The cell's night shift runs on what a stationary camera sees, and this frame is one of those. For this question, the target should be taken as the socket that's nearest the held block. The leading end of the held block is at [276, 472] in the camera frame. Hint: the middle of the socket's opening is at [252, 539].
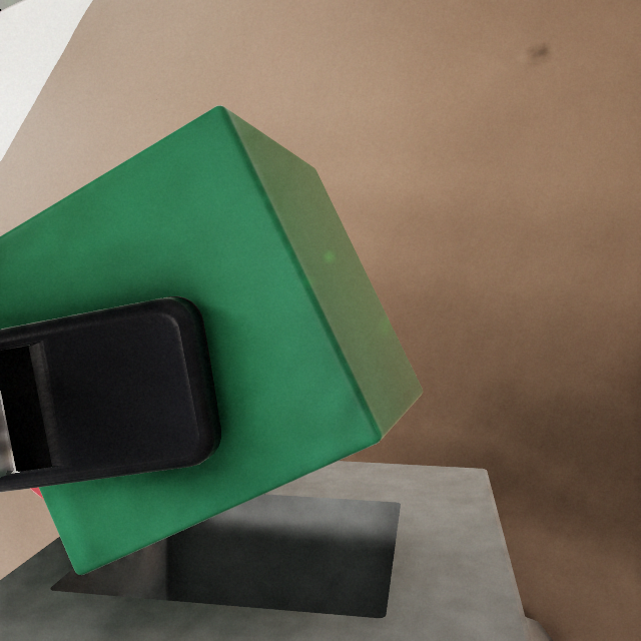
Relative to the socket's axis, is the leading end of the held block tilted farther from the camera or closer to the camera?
Closer
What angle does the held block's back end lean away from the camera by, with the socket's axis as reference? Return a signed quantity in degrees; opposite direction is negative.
+11.9
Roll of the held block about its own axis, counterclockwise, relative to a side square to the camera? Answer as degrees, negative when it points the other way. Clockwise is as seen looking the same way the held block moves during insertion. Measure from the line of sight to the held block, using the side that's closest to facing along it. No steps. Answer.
-21.6
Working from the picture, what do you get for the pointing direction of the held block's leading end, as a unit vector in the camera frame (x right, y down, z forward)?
[0.43, 0.90, -0.08]
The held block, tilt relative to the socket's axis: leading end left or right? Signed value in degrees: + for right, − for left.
+25.3
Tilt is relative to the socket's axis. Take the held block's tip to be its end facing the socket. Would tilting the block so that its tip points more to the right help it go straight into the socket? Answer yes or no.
no
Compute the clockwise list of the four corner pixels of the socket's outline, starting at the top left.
[47, 590], [167, 488], [400, 502], [385, 618]
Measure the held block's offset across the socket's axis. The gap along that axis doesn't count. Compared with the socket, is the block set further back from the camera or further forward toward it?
Further forward
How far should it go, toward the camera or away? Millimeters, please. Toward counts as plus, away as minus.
-10.2 mm
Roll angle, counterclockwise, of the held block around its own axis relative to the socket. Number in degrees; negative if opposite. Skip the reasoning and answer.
-5.0
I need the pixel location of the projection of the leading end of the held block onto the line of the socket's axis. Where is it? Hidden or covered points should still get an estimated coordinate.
[253, 456]
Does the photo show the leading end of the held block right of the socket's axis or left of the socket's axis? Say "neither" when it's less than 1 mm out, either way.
Right
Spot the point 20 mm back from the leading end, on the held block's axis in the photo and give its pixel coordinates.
[224, 361]
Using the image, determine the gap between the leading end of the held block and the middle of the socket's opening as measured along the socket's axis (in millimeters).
15.0
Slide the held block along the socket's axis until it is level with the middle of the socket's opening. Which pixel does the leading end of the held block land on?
[275, 562]
